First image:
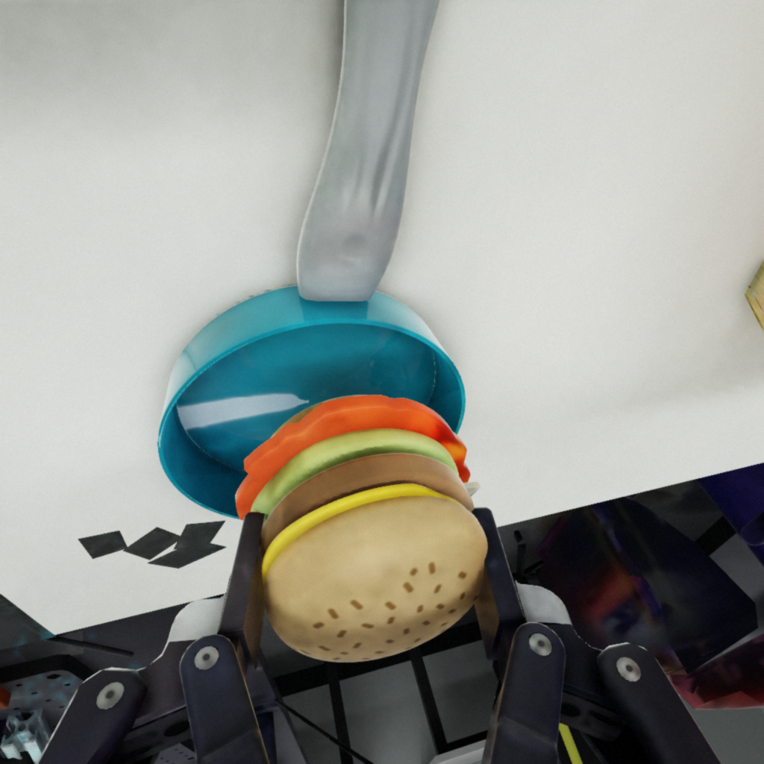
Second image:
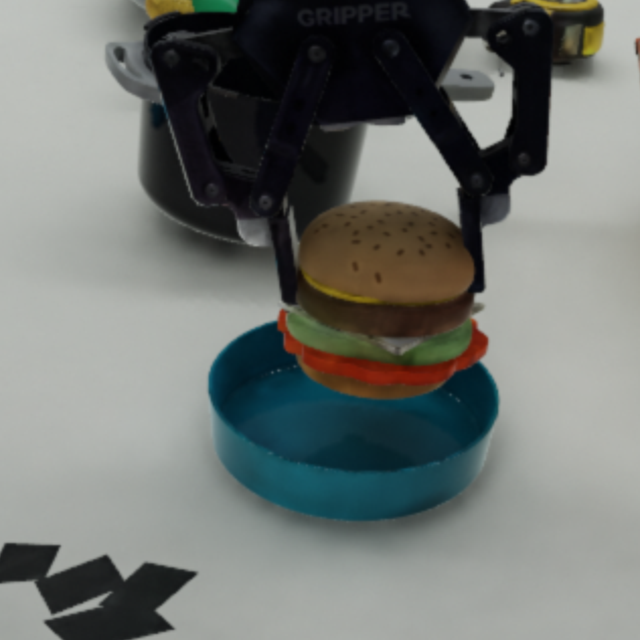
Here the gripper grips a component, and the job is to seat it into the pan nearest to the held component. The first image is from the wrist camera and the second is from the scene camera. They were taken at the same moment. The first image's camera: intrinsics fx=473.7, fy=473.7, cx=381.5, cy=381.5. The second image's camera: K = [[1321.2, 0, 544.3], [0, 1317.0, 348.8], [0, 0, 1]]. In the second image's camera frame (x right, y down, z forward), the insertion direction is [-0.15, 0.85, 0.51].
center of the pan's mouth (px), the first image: (323, 441)
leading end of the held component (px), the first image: (343, 453)
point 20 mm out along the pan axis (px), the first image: (333, 485)
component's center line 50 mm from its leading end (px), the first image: (379, 581)
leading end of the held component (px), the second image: (374, 366)
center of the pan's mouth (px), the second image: (356, 386)
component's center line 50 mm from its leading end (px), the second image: (386, 249)
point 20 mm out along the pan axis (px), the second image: (360, 343)
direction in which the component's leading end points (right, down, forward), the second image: [-0.15, 0.89, 0.43]
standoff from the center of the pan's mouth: 8.8 mm
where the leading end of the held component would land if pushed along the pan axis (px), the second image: (372, 384)
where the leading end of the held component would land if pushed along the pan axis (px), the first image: (339, 435)
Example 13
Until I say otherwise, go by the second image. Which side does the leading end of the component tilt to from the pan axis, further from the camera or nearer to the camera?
nearer
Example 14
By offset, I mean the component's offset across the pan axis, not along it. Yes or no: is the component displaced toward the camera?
No
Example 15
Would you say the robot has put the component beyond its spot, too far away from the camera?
Yes
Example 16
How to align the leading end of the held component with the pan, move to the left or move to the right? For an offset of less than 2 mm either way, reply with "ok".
left
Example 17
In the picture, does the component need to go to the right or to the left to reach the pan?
It needs to go to the left.
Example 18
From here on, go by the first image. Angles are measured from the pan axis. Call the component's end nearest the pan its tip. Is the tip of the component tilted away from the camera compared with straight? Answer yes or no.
yes
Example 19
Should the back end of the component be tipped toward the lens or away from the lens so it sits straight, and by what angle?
Away from the lens, 5°
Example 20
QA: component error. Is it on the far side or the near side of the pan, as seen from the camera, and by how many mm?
Near side, 1.4 mm
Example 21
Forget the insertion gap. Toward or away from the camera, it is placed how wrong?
Too much toward the camera
